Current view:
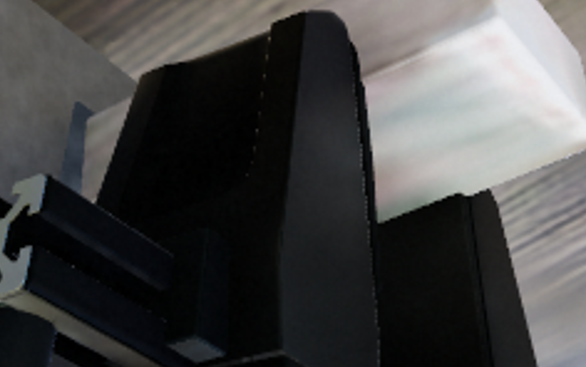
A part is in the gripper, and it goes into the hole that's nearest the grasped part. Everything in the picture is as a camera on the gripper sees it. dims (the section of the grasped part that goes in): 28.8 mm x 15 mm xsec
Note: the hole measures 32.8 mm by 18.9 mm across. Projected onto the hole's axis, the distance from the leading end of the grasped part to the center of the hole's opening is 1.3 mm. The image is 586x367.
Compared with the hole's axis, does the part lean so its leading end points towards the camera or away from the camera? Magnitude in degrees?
towards, 4°
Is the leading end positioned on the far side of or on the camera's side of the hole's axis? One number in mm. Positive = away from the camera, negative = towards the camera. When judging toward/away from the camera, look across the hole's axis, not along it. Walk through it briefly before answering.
Leading end at x=151, y=210, hole at x=144, y=213
Gap along the axis ≈ 1.3 mm
Pushed straight in, it lands at x=144, y=213
Its miss has a component of 0.3 px towards the camera
Scale that way ≈ 4.45 px/mm
Offset = 0.3 / 4.45 = 0.1 mm
Answer: -0.1
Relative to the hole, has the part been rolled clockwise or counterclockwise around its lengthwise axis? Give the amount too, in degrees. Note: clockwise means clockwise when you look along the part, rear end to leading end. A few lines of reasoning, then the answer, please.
Across its leading end, its midline runs from x=150, y=258 to x=152, y=166
Matched to the hole, that would run from x=150, y=258 to x=152, y=166
So it's rolled about 0°
Answer: 0°
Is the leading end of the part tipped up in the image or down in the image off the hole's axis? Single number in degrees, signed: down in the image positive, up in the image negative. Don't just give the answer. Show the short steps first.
Leading end at x=151, y=210
50 mm back along its center line: x=474, y=68
If it were straight, that would be at x=479, y=111
The difference has a component of 43.1 px up in the image
At about 8.34 px/mm, that's 43.1 / 8.34 = 5.2 mm
Its rear end leans asin(5.2 / 50) = 6° that way, so its leading end points down in the image
Answer: 6
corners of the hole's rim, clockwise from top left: x=75, y=98, x=221, y=204, x=210, y=320, x=51, y=224
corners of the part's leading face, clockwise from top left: x=84, y=117, x=214, y=210, x=215, y=299, x=77, y=211
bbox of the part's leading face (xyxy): [77, 117, 215, 299]
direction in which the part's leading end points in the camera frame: [-0.84, 0.39, 0.38]
